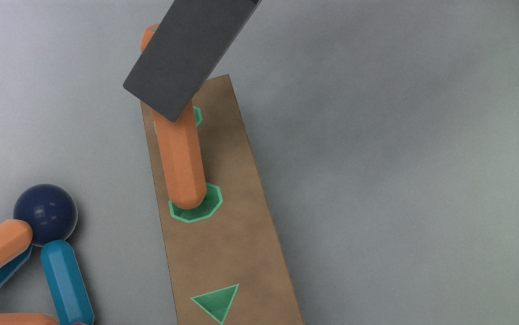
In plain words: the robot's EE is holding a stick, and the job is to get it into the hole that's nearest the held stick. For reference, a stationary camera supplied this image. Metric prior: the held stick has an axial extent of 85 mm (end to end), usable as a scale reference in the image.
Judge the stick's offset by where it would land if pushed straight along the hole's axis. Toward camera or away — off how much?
1 mm toward the camera.
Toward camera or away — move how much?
1 mm away from the camera.
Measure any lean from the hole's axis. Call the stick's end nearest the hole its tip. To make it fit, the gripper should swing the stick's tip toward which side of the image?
Right
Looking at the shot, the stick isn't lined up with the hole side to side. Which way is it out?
Left
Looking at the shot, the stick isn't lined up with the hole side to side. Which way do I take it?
Right
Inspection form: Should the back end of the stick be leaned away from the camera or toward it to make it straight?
The back end should be leaned 12° toward the camera.
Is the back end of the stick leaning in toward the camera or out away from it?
away
